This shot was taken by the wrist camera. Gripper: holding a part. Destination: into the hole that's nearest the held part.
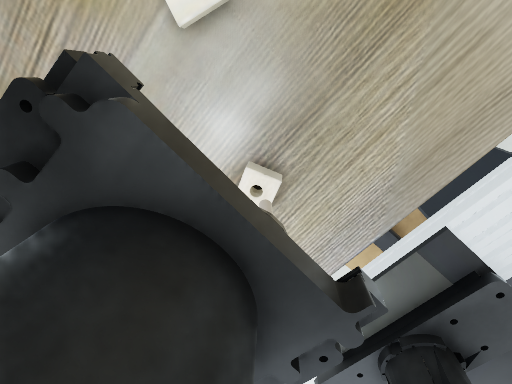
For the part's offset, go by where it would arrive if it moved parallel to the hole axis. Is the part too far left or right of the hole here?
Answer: right

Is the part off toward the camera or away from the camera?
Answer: toward the camera

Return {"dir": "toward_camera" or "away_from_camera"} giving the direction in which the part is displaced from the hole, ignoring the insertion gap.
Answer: {"dir": "toward_camera"}

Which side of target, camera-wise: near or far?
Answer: Near.
